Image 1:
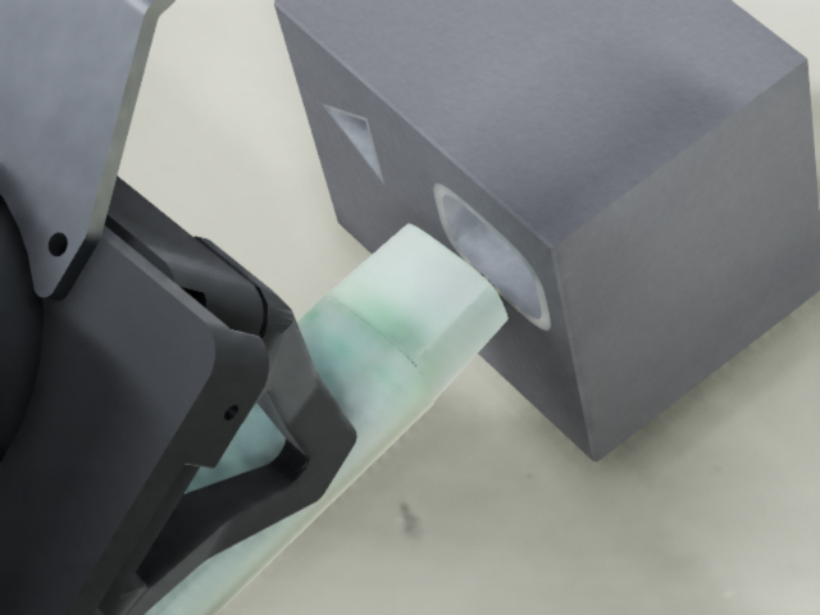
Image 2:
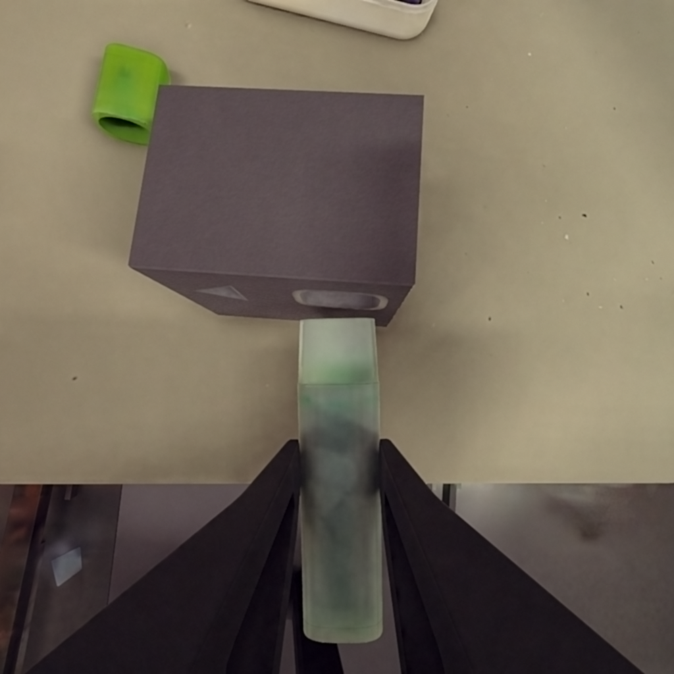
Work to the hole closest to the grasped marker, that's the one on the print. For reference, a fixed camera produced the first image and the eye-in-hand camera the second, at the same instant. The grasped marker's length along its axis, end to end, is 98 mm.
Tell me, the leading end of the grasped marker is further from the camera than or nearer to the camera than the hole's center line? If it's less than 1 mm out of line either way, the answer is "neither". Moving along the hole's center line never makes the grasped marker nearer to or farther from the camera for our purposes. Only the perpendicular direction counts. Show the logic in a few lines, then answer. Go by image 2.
Image 2: leading end at (337, 320), hole at (340, 300)
Image 1: leading end at (457, 271), hole at (491, 256)
Let g be the gap along the axis, d the offset away from image 2's camera, and s the offset to the right in image 2
s ≈ -0.4 mm
In image 2 it looks 6.6 mm out along the axis: 0.97 g + 0.24 d = 6.6
In image 1 it looks -1.5 mm across the axis (down is positive): 0.53 d + 0.85 s = -1.5
Solving: g = 7.3 mm, d = -2.2 mm
Answer: nearer

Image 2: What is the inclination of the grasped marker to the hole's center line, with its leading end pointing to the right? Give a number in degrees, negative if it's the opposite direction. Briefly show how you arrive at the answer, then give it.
Leading end at (337, 320)
50 mm back along its center line: (340, 471)
If it were straight, that would be at (324, 476)
The difference has a component of 15.2 px to the right
At about 3.11 px/mm, that's 15.2 / 3.11 = 4.9 mm
Its rear end leans asin(4.9 / 50) = 6° that way, so its leading end points to the left
Answer: -6

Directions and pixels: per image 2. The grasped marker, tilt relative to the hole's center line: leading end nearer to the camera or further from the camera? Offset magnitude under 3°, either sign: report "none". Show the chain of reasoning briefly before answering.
If it were straight, the grasped marker would be seen about 79° from end-on
It's seen about 85° from end-on
Its rear end leans 85 - 79 = 6° further from the camera, so its leading end points nearer to the camera
Answer: nearer
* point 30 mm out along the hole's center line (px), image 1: (361, 352)
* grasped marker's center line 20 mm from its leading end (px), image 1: (379, 348)
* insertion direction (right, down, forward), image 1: [0.78, -0.57, 0.27]
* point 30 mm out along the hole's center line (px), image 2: (333, 388)
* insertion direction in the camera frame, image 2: [0.08, -0.99, 0.14]
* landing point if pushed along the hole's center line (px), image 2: (339, 299)
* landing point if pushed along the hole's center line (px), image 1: (488, 248)

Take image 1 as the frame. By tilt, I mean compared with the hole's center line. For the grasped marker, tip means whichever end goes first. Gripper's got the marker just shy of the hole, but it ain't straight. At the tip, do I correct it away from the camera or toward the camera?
Away

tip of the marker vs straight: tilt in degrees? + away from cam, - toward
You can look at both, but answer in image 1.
-2°
